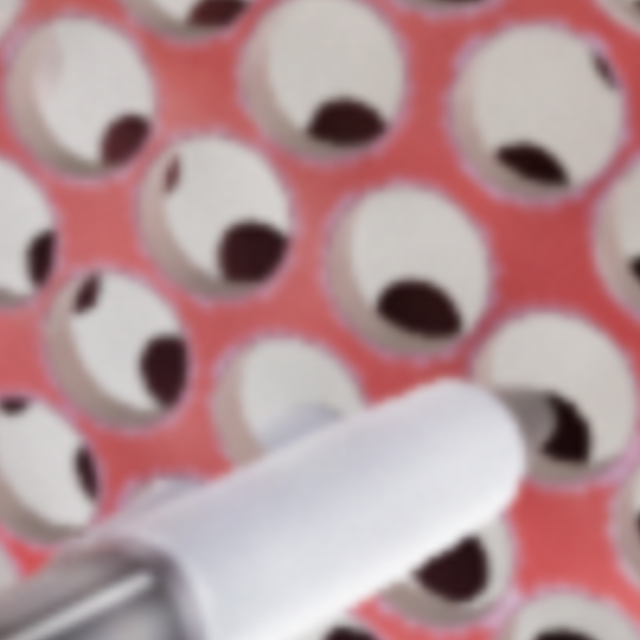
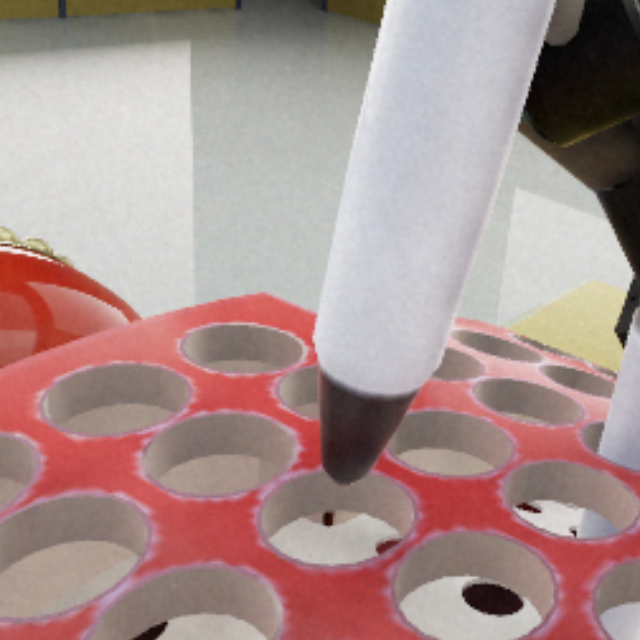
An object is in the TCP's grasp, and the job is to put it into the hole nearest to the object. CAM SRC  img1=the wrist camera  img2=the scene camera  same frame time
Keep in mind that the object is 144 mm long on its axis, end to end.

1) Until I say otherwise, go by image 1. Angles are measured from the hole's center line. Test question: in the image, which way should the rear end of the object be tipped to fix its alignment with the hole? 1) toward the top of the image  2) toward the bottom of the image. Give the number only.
2
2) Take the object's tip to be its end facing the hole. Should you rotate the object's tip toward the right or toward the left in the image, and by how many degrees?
Toward the left, 9°
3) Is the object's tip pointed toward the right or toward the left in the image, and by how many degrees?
Toward the right, 9°
